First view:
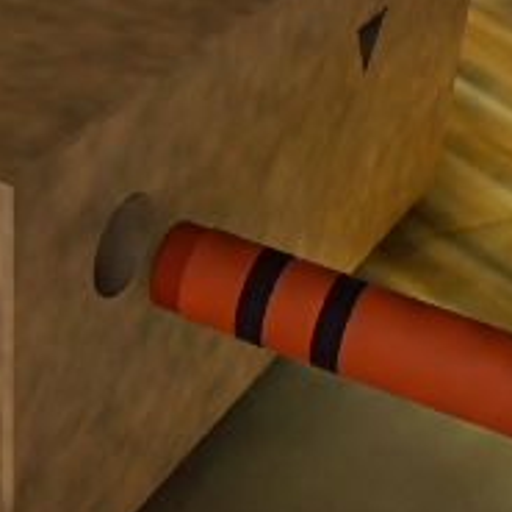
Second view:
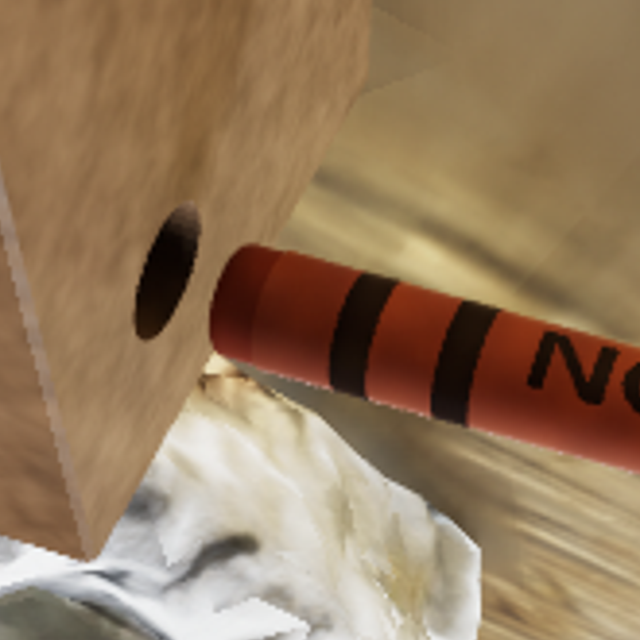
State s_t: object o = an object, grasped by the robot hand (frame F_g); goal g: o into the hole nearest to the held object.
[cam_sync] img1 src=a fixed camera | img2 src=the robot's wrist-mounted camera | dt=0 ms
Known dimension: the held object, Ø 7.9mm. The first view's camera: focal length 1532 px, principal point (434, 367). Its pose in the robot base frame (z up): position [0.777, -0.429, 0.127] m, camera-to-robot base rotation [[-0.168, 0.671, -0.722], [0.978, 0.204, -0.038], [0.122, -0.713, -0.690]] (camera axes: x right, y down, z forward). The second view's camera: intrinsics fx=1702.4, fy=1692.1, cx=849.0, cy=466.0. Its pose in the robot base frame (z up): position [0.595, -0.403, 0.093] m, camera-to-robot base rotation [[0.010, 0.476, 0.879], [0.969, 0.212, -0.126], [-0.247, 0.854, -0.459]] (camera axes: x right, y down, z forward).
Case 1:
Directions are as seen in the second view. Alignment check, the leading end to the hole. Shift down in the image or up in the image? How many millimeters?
0.3 mm up
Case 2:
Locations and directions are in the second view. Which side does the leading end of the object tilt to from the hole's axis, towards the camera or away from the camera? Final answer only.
away
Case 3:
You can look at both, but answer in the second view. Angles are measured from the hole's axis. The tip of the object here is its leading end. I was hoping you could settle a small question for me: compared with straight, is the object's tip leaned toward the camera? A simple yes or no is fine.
No
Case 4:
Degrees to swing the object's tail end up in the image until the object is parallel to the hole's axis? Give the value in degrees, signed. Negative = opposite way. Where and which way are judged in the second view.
-3
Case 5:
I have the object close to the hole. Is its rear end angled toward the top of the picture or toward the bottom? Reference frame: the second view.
Top
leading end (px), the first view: (166, 261)
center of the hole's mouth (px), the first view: (124, 245)
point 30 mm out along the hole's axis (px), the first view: (454, 377)
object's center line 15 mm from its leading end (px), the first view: (335, 322)
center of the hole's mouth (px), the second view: (168, 271)
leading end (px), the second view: (230, 297)
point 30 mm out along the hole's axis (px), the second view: (622, 424)
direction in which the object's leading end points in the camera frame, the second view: [-0.96, -0.27, -0.04]
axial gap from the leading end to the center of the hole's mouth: 4.1 mm
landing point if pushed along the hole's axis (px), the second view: (166, 276)
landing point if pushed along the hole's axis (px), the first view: (123, 244)
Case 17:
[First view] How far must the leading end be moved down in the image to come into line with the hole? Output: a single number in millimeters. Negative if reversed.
0.0
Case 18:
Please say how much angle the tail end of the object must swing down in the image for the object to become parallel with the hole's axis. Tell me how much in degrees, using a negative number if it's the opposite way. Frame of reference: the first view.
+2
